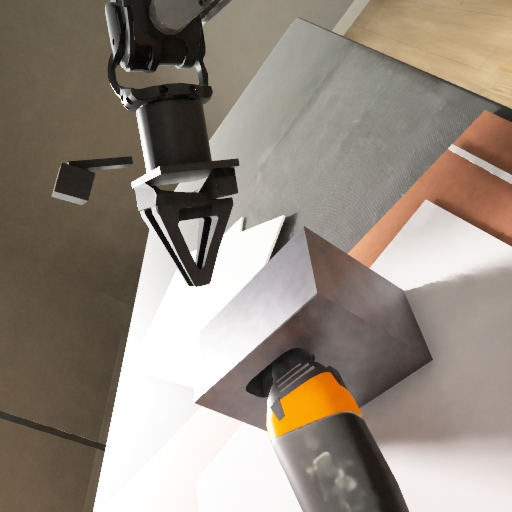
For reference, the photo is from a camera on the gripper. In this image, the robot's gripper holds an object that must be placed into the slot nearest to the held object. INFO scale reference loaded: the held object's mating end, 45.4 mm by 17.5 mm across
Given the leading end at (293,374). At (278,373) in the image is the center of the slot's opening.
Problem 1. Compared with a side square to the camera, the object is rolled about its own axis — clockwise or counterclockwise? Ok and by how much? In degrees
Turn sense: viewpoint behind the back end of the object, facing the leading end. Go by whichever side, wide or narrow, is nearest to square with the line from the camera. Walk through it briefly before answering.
Across its leading end, its midline runs from (276,387) to (309,360)
Square to the camera, that would run from (271,382) to (314,365)
So it's rolled about 27° counterclockwise
Answer: Counterclockwise, 27 deg
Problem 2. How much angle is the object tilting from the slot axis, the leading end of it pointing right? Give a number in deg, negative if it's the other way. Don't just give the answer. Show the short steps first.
Leading end at (293,374)
50 mm back along its center line: (328,463)
If it were straight, that would be at (304,469)
The difference has a component of 25.1 px right
At about 2.32 px/mm, that's 25.1 / 2.32 = 10.8 mm
Its back end leans asin(10.8 / 50) = 12° that way, so its leading end points left
Answer: -12
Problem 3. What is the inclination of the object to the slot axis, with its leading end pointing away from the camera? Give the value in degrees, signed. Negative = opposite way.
2
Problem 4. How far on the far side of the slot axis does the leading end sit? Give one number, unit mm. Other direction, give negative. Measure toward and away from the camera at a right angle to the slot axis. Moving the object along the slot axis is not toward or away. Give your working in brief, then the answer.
Leading end at (293,374), slot at (278,373)
Gap along the axis ≈ 6.0 mm
Pushed straight in, it lands at (292,364)
Its miss has a component of 7.9 px towards the camera
Scale that way ≈ 1.17 px/mm
Offset = 7.9 / 1.17 = 6.8 mm
Answer: -6.8
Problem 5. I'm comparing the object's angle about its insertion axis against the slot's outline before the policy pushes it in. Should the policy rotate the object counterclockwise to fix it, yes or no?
Yes.
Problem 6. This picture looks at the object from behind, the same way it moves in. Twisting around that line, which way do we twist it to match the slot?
Counterclockwise.
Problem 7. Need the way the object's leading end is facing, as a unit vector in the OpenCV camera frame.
[-0.24, -0.56, 0.79]
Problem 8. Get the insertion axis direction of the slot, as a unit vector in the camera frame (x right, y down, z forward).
[-0.03, -0.62, 0.79]
